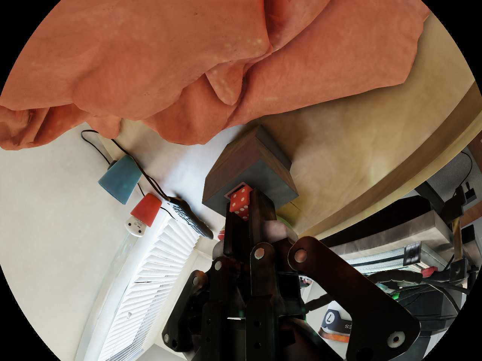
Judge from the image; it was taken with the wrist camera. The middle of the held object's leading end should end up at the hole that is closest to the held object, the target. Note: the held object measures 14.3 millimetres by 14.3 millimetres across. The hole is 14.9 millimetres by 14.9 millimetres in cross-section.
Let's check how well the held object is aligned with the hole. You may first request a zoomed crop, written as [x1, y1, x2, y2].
[190, 150, 290, 250]
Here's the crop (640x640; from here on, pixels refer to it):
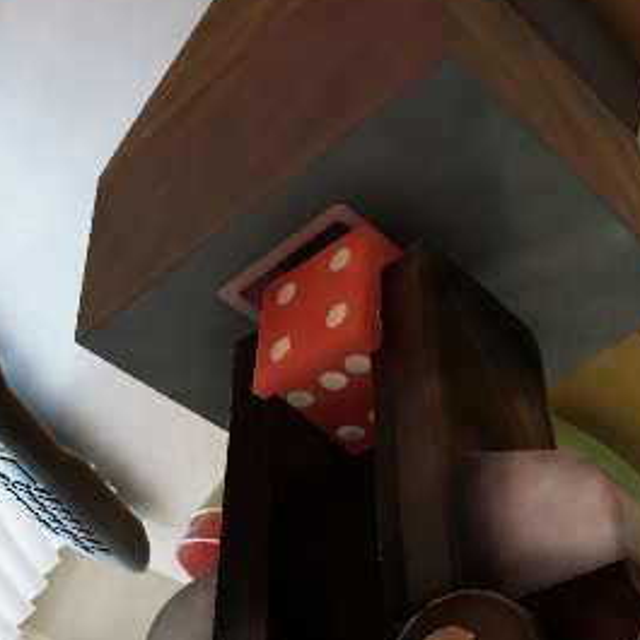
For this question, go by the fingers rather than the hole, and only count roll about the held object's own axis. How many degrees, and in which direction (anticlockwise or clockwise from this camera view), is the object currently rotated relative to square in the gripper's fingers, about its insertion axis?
4°, anticlockwise
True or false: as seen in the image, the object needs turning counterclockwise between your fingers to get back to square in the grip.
False
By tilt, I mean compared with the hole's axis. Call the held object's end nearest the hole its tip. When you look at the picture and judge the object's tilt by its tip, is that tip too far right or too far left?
The tip is too far right.
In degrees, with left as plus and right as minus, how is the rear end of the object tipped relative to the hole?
+6°
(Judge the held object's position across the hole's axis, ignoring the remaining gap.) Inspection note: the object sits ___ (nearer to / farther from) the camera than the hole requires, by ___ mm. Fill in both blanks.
Nearer to, 2.6 mm
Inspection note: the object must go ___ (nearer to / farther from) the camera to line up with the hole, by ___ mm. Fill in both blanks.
Farther from, 2.6 mm
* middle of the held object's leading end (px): x=359, y=291
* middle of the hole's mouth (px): x=335, y=292
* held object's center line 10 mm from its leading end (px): x=356, y=365
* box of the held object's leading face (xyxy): [261, 218, 457, 354]
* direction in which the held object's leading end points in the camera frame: [0.05, -0.66, 0.75]
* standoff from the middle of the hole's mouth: 2.6 mm
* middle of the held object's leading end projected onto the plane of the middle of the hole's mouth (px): x=357, y=273
